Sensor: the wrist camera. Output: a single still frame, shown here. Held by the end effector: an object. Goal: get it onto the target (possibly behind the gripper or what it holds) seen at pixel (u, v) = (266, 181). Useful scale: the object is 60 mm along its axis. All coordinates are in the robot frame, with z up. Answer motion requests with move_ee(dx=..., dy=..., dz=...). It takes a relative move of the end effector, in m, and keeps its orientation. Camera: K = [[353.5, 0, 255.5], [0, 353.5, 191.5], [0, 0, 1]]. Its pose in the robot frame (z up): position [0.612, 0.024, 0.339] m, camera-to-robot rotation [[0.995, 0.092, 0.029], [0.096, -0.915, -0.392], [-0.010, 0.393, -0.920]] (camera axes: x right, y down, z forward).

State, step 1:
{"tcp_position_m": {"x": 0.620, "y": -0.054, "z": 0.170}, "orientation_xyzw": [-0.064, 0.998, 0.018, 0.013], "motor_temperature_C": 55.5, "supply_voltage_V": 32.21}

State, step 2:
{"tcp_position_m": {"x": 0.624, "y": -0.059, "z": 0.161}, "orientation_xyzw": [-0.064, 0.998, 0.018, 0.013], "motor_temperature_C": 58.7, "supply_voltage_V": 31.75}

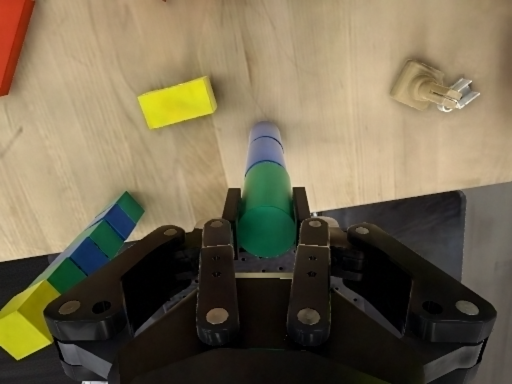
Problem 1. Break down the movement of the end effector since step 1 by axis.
{"x": 0.004, "y": -0.005, "z": -0.009}

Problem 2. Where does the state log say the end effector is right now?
{"x": 0.624, "y": -0.059, "z": 0.161}

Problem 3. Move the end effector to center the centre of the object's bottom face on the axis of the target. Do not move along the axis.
move_ee(dx=0.000, dy=-0.002, dz=0.000)
